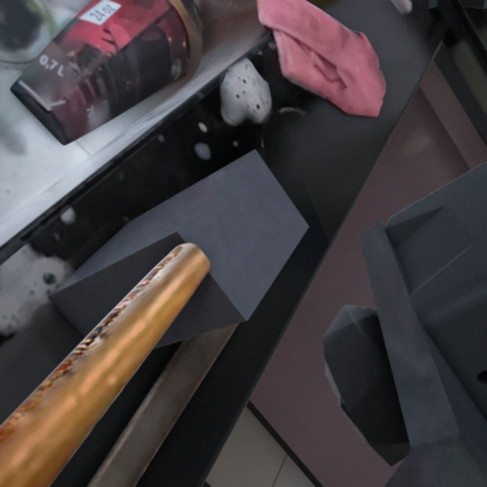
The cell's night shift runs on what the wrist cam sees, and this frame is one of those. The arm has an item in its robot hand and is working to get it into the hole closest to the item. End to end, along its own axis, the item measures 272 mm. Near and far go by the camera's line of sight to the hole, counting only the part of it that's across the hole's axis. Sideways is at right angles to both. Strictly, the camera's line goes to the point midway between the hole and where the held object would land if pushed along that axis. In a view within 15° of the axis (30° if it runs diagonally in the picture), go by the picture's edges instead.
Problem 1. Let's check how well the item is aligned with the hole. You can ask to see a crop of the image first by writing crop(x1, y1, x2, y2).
crop(100, 200, 270, 370)
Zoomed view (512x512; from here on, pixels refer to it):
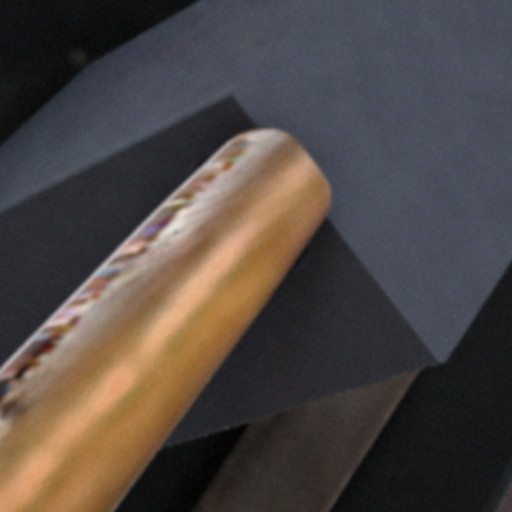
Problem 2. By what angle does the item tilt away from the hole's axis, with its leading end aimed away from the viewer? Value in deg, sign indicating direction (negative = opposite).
-1
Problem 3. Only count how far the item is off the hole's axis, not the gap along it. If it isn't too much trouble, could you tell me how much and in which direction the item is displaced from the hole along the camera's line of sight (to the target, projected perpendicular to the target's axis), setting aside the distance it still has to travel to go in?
10 mm toward the camera
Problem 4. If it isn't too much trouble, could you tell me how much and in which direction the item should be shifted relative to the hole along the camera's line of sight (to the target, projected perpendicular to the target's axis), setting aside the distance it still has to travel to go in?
10 mm away from the camera
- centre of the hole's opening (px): [245, 217]
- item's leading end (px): [286, 167]
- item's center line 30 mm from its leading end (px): [104, 381]
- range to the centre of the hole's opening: 16.9 cm
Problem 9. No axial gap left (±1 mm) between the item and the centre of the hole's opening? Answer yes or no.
yes
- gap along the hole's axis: 0 mm
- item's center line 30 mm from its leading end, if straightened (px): [105, 377]
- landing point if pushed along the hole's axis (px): [287, 166]
